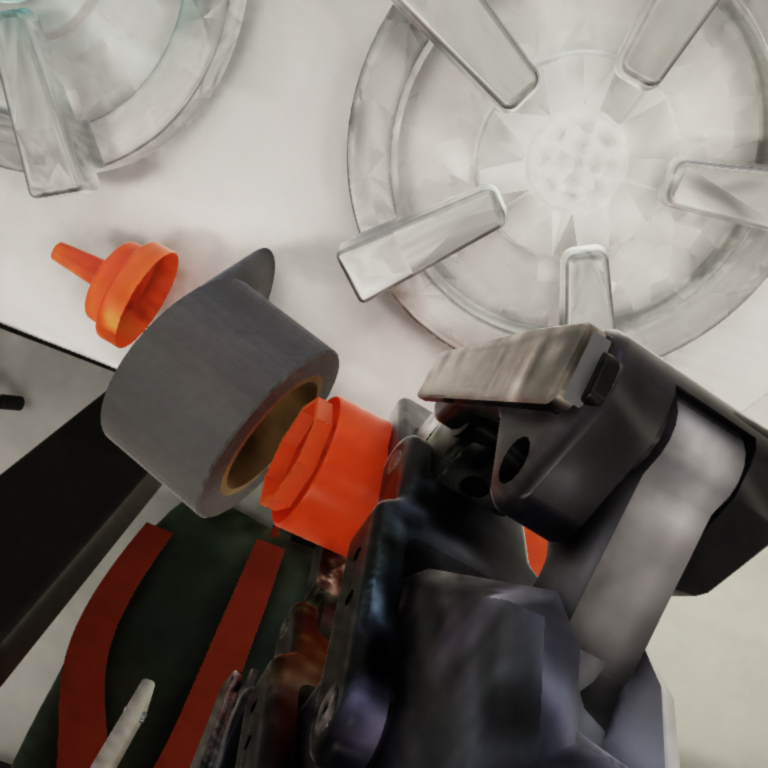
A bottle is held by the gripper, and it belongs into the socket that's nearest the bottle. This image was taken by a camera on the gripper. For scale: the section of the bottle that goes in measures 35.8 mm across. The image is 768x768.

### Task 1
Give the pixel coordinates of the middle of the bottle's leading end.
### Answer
(289, 449)
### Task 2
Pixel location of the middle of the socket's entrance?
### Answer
(274, 435)
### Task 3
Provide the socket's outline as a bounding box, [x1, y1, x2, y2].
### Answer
[226, 382, 317, 488]
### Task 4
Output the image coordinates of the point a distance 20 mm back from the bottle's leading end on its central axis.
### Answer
(357, 484)
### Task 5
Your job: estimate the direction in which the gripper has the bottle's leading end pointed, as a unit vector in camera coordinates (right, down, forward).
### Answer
[-0.84, -0.47, -0.28]
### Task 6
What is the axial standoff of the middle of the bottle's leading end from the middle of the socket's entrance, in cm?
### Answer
1.04 cm
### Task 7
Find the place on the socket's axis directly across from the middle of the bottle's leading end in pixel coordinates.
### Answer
(302, 458)
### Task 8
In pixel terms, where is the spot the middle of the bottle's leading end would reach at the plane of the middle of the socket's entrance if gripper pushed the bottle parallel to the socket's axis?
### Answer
(257, 424)
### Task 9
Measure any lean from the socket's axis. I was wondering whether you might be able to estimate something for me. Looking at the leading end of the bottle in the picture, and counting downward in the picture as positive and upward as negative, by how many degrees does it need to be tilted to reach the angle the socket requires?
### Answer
-12°
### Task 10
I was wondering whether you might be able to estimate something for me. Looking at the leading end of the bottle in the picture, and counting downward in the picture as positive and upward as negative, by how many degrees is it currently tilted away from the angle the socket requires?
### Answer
+12°
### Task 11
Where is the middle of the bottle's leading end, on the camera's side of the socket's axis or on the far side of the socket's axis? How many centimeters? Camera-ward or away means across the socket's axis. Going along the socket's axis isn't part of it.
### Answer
Camera's side, 1.95 cm
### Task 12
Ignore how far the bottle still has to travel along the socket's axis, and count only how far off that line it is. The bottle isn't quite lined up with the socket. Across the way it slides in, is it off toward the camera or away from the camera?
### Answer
toward
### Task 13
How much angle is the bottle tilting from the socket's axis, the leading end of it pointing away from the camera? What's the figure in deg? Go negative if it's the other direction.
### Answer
-25
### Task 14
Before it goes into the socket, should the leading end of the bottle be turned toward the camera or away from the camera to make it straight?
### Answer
away
